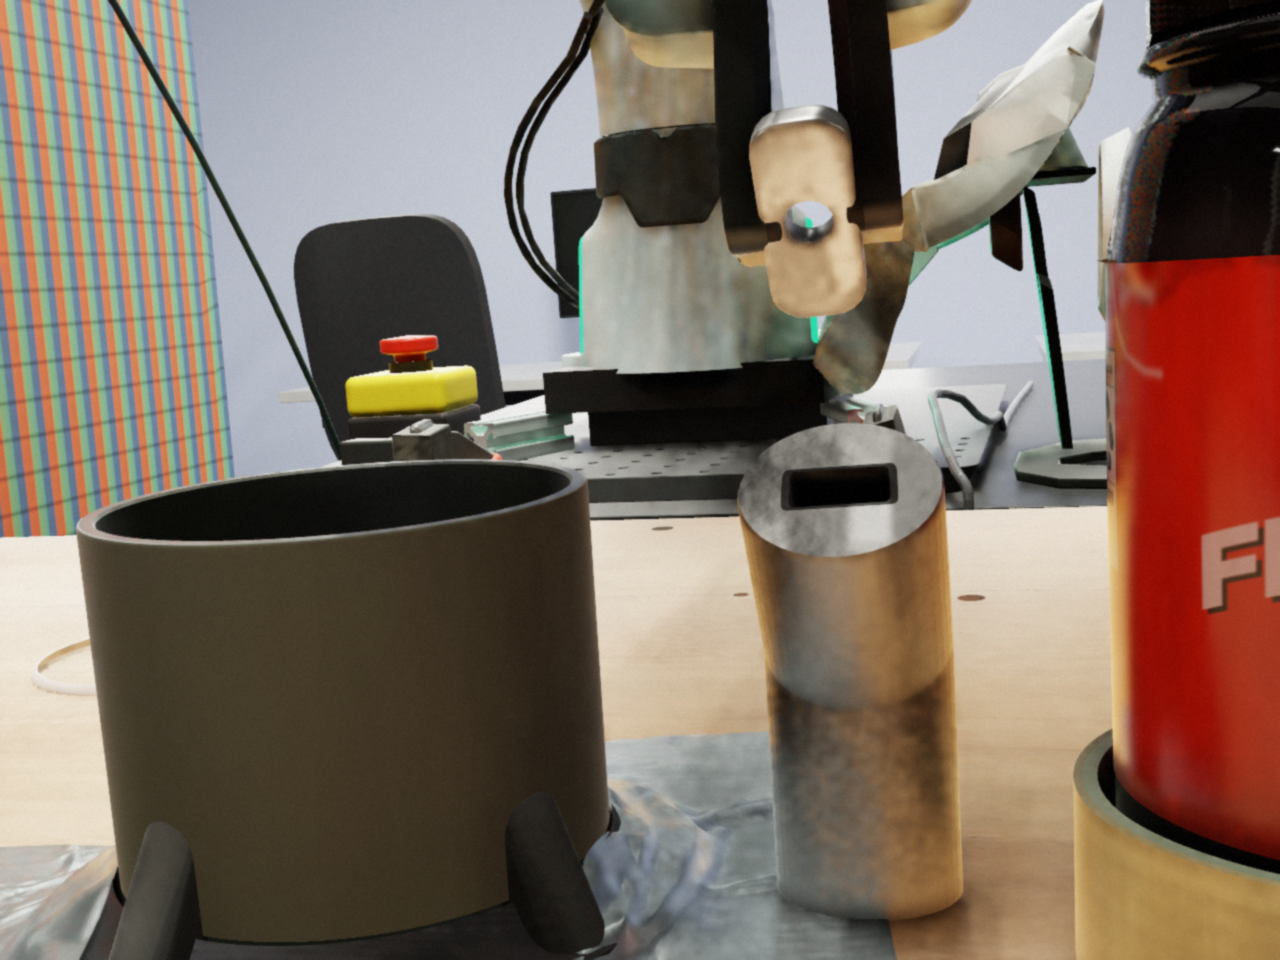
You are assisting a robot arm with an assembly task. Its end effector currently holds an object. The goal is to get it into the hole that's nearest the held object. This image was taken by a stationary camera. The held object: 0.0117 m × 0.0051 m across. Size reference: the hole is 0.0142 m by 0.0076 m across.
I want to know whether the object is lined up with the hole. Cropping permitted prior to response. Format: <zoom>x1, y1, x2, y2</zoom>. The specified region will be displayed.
<zoom>460, 0, 1170, 710</zoom>
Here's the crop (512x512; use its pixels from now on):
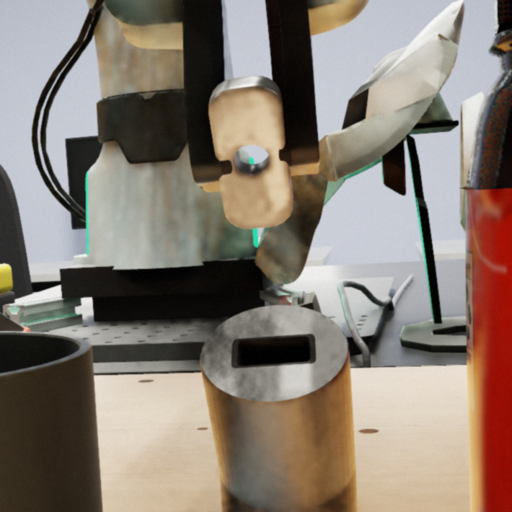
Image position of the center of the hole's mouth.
(273, 350)
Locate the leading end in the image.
(261, 222)
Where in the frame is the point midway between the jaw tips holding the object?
(257, 177)
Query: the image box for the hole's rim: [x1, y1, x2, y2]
[236, 335, 310, 366]
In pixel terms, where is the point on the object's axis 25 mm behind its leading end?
(242, 84)
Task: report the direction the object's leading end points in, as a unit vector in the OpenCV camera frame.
[0.19, 0.82, 0.54]
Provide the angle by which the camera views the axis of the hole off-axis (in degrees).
49 deg
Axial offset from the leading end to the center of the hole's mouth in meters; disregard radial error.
0.0334 m
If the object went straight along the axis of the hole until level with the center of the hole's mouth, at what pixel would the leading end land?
(278, 365)
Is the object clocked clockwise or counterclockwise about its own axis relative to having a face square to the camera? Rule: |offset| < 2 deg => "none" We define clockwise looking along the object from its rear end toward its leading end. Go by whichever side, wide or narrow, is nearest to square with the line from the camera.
Clockwise
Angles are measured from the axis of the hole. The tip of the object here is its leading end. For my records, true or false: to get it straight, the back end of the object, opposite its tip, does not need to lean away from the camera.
True
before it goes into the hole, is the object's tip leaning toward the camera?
yes
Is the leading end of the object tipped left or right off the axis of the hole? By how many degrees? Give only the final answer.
Right, 1 deg
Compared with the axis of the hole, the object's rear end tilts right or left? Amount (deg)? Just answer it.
Left, 1 deg
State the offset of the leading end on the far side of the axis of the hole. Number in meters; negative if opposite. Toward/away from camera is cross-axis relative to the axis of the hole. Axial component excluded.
-0.0044
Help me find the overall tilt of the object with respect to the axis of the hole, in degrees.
6 deg
